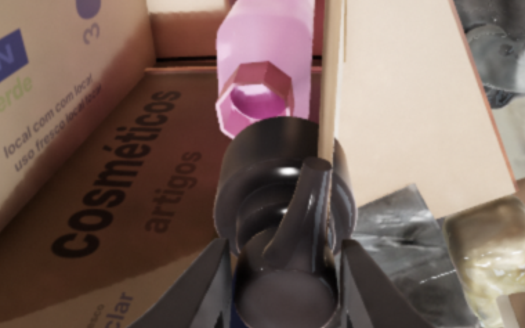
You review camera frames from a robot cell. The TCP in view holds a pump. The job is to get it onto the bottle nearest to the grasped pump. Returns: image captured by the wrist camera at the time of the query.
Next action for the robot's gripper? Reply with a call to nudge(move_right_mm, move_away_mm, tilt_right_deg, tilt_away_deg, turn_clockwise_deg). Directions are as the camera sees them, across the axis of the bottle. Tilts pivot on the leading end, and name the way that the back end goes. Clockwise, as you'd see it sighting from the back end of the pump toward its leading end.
nudge(-13.6, 13.8, -4, 2, 0)
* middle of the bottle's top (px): [253, 115]
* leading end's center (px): [284, 172]
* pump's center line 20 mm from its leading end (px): [285, 216]
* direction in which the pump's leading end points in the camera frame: [0.00, -0.47, 0.88]
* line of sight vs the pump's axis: 32°
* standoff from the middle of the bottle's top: 54 mm
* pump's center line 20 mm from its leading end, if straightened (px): [278, 217]
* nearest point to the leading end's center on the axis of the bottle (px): [230, 201]
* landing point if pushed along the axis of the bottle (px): [295, 90]
